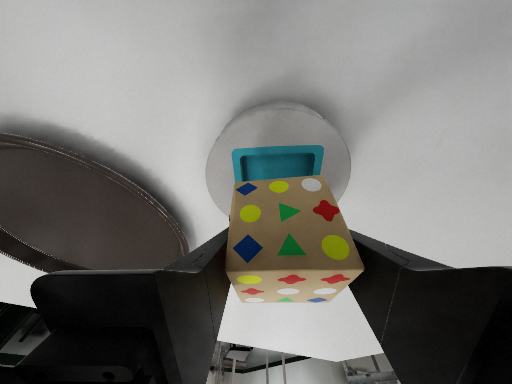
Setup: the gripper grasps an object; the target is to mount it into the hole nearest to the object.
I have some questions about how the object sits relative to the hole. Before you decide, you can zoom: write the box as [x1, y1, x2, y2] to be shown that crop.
[150, 70, 400, 320]
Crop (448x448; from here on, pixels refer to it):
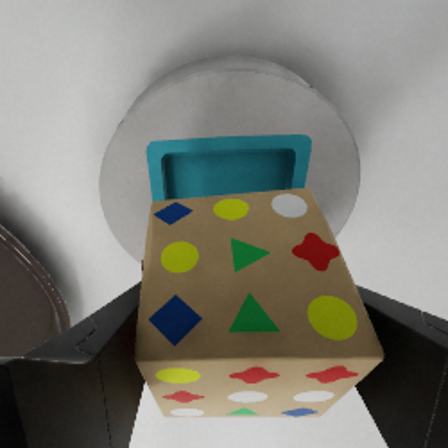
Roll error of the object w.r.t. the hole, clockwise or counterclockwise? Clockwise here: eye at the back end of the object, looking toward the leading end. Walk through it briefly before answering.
Across its leading end, its midline runs from (164, 248) to (299, 238)
Matched to the hole, that would run from (164, 246) to (298, 240)
So it's rolled about 3° counterclockwise
Answer: counterclockwise
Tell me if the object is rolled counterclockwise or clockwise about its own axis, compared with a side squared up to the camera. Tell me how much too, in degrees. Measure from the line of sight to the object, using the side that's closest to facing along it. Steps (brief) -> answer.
Across its leading end, its midline runs from (164, 248) to (299, 238)
Square to the camera, that would run from (165, 250) to (299, 236)
So it's rolled about 3° clockwise
Answer: 3 deg clockwise
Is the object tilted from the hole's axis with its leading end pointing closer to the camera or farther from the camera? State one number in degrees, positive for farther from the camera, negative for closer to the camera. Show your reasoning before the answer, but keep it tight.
If it were straight, the object would be seen about 42° from end-on
It's seen about 50° from end-on
Its back end leans 50 - 42 = 8° farther from the camera, so its leading end points closer to the camera
Answer: -8
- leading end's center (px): (230, 243)
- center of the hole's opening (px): (226, 207)
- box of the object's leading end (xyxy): [150, 185, 310, 283]
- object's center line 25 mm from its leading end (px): (236, 297)
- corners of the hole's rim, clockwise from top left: (157, 153), (297, 145), (282, 250), (172, 254)
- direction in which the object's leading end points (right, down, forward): [0.01, -0.71, 0.70]
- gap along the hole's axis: 25.1 mm
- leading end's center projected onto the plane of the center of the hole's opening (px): (226, 208)
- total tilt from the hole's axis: 8 deg
